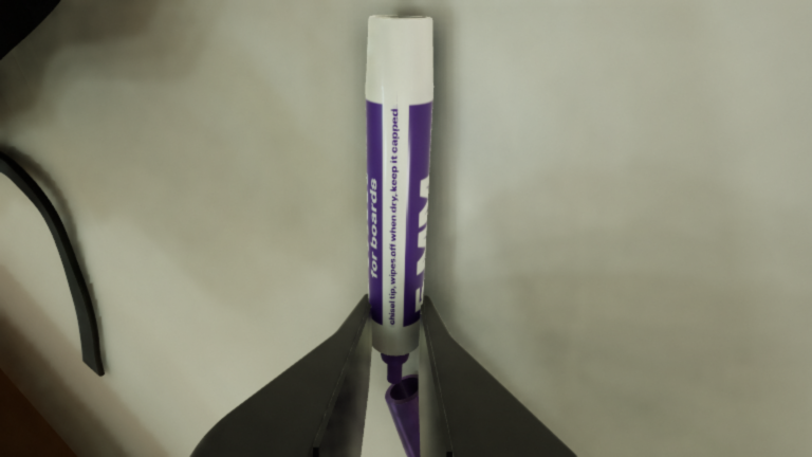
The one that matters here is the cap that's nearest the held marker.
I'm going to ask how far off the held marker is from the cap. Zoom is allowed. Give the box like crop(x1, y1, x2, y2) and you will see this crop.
crop(330, 310, 450, 430)
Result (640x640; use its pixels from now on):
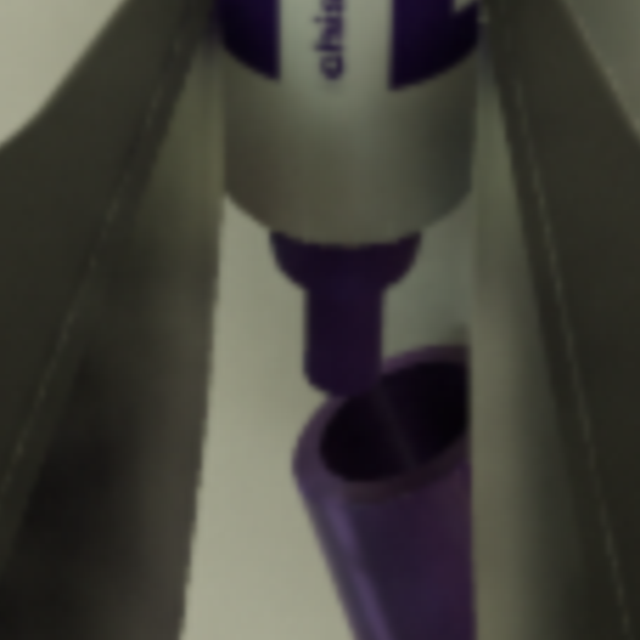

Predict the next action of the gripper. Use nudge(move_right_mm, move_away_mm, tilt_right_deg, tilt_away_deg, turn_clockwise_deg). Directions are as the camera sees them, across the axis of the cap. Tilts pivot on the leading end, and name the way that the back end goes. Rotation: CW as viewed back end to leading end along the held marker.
nudge(2.6, -0.2, -19, 18, 0)

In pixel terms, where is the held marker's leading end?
(342, 391)

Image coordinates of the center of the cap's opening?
(400, 419)

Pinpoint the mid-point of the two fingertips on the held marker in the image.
(366, 16)

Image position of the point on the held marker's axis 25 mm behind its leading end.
(348, 74)

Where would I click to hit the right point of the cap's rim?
(479, 378)

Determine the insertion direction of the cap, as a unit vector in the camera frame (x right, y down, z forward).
[0.37, 0.90, 0.25]

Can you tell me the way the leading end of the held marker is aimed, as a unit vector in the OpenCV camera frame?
[-0.02, 0.89, 0.45]

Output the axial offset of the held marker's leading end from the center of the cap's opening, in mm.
4 mm

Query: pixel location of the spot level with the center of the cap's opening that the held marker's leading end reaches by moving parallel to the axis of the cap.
(363, 436)

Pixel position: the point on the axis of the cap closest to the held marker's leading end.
(379, 374)

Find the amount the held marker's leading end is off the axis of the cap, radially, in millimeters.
3 mm
